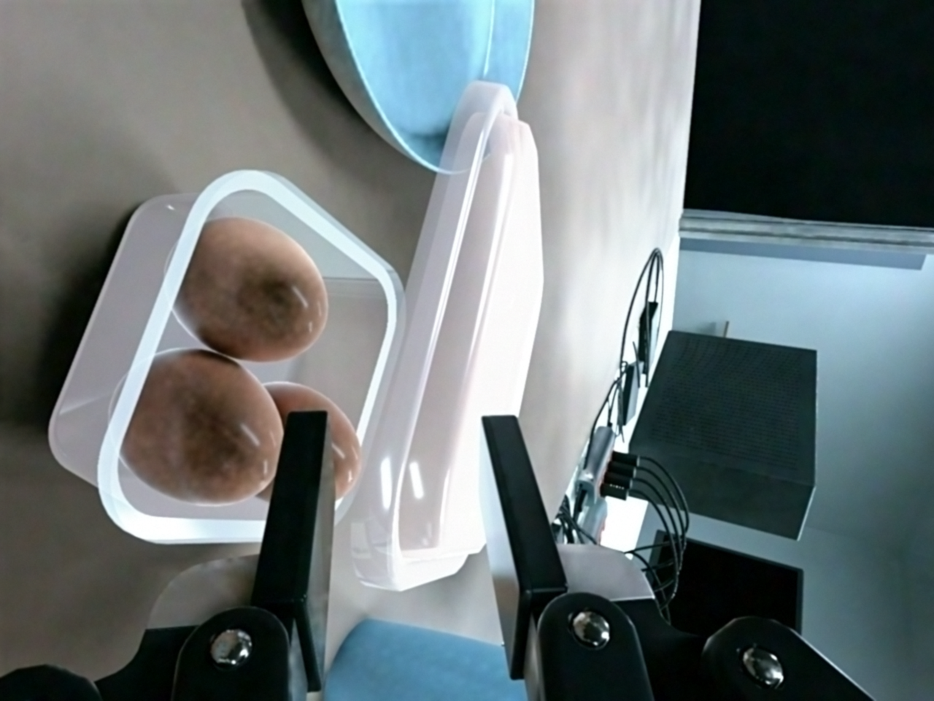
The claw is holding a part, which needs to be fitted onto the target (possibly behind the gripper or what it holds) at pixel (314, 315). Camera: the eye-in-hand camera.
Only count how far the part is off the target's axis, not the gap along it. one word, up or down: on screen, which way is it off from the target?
down
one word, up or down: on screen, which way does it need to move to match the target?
up
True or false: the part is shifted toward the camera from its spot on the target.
True
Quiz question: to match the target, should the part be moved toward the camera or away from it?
Away from it
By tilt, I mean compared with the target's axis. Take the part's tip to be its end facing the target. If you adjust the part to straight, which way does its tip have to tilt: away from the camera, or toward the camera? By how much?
Away from the camera, 13 degrees
